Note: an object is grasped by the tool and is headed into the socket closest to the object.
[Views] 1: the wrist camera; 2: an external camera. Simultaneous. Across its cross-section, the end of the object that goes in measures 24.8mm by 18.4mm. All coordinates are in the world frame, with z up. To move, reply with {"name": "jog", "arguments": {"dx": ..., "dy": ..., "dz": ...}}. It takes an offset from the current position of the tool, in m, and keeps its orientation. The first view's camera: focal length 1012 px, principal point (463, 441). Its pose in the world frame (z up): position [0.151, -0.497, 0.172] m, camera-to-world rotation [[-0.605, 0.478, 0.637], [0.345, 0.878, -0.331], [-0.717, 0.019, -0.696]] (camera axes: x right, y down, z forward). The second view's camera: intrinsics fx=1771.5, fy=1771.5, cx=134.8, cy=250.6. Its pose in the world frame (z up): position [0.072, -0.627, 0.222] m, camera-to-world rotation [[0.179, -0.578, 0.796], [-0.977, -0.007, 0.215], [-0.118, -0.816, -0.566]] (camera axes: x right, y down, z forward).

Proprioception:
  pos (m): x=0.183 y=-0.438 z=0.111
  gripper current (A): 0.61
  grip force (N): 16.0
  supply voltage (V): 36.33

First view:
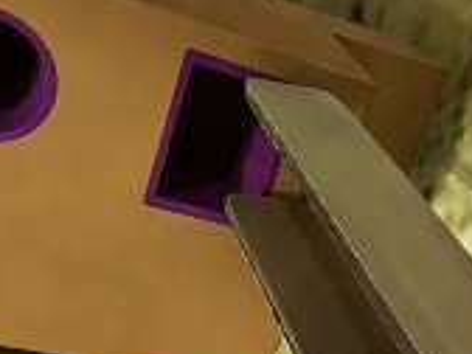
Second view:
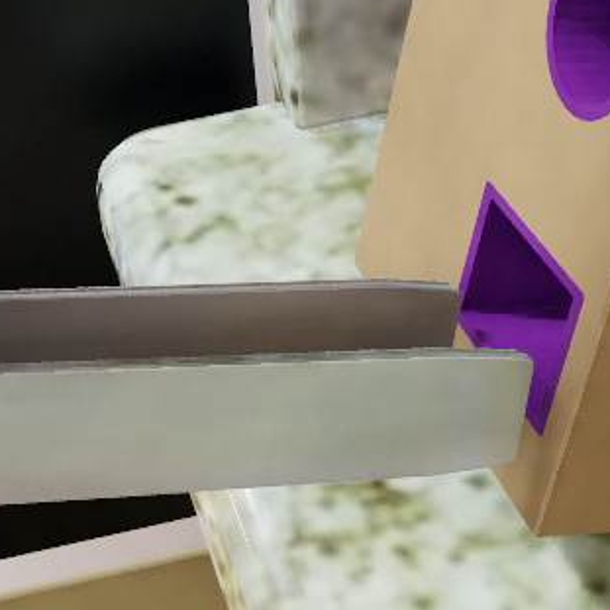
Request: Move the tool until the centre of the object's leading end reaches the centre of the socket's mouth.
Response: {"name": "jog", "arguments": {"dx": 0.006, "dy": -0.004, "dz": 0.007}}

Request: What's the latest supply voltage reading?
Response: 36.33 V
